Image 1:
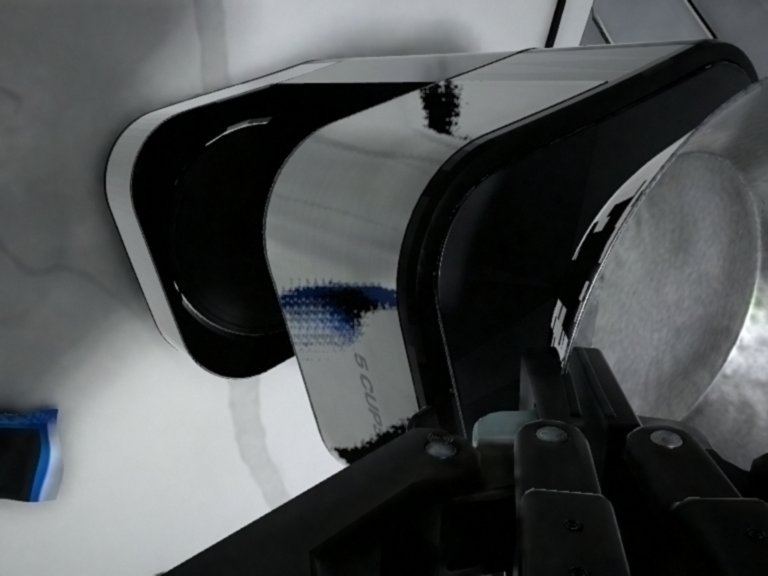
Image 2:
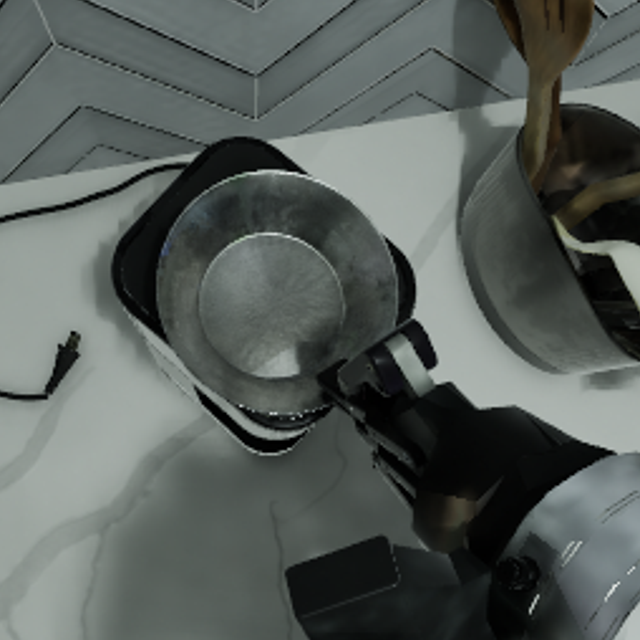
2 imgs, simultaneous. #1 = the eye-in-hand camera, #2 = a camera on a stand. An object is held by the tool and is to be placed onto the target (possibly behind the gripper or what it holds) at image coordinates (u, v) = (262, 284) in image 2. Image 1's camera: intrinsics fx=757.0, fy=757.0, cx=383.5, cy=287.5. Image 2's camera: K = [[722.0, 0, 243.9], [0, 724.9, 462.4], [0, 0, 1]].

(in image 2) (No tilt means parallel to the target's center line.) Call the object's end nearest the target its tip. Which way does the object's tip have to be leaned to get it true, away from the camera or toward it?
Away
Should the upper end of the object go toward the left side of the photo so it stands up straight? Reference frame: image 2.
Yes
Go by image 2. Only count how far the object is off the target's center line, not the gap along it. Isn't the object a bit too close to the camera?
Yes
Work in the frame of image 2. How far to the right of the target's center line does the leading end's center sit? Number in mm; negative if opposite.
6.5
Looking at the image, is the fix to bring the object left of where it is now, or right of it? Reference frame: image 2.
The fix is to bring it left.
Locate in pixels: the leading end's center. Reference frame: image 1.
[656, 306]
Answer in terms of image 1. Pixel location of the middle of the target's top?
[634, 300]
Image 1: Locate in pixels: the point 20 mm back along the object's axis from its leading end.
[722, 331]
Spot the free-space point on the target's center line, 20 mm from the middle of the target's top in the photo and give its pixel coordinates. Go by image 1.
[692, 314]
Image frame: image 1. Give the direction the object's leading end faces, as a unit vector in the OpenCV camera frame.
[-0.57, -0.30, 0.76]
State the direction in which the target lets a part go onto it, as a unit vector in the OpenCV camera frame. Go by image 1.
[-0.60, -0.20, 0.77]
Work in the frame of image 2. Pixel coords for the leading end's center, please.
[271, 307]
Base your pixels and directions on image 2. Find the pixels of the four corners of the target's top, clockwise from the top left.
[238, 125], [428, 287], [287, 447], [97, 280]
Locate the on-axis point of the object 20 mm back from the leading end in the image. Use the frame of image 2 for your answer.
[276, 296]
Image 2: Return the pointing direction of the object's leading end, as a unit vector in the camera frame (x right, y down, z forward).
[-0.10, 0.09, 0.99]
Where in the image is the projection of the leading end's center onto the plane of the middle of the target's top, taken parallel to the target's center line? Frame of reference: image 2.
[271, 316]
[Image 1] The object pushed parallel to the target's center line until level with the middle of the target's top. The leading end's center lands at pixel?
[595, 291]
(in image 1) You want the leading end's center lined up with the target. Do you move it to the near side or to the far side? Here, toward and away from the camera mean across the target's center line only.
Far side
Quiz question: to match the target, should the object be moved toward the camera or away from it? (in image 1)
Away from it
